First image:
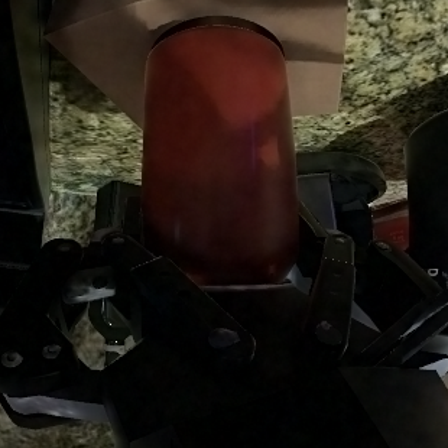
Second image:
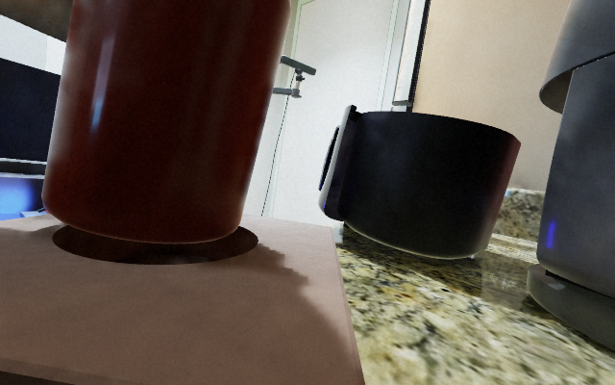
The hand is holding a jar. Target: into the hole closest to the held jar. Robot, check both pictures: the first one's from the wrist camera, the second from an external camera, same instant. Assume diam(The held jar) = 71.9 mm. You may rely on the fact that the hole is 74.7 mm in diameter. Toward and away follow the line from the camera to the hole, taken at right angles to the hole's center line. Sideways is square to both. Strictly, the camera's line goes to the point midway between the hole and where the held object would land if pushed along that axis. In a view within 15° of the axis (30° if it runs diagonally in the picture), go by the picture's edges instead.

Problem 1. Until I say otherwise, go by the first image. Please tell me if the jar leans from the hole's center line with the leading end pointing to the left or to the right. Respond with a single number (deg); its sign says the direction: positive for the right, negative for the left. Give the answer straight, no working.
0

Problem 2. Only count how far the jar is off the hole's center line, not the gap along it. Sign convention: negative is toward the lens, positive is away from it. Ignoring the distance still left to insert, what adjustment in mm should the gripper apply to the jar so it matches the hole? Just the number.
8.6

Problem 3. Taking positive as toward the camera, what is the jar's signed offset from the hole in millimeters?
+8.6 mm

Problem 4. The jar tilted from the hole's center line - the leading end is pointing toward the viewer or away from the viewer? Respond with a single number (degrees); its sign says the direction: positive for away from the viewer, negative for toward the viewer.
-7

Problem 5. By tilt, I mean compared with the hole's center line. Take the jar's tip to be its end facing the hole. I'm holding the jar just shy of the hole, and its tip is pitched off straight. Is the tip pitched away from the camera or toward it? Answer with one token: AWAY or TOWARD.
TOWARD

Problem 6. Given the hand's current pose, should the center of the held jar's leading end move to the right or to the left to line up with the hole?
Right
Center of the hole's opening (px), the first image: (217, 63)
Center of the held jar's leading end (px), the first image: (215, 62)
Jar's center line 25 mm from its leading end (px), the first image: (217, 105)
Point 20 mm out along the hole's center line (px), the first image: (218, 93)
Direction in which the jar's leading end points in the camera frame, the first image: [0.02, -0.99, 0.14]
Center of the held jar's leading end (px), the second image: (155, 215)
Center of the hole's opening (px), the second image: (171, 232)
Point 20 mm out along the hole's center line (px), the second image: (176, 186)
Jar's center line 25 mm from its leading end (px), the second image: (167, 159)
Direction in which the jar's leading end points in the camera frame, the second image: [-0.26, 0.96, 0.10]
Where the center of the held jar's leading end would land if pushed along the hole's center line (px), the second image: (153, 229)
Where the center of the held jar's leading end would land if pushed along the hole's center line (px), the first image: (214, 53)
